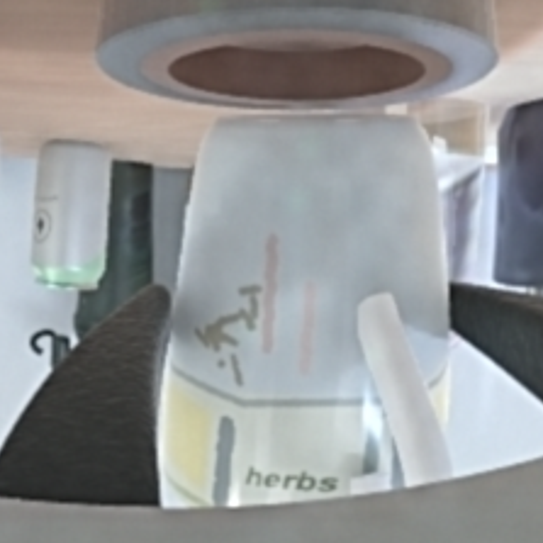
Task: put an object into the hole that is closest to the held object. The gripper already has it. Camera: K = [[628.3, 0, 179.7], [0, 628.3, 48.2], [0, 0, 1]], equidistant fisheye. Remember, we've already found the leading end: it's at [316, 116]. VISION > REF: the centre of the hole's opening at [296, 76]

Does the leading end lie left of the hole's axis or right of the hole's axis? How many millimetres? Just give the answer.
Right, 4.5 mm
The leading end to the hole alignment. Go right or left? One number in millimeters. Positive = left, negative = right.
4.5
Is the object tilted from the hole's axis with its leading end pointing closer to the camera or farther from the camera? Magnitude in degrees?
Closer, 12°
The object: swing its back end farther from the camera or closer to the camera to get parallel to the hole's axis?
Closer
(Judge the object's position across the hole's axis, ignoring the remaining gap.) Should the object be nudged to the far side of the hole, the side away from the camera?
No
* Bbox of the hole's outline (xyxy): [167, 40, 425, 101]
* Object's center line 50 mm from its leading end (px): [310, 324]
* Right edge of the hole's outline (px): [424, 76]
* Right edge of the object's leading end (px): [417, 115]
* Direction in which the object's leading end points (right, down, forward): [0.00, -1.00, 0.07]
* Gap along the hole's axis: 7.7 mm
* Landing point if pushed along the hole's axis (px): [316, 83]
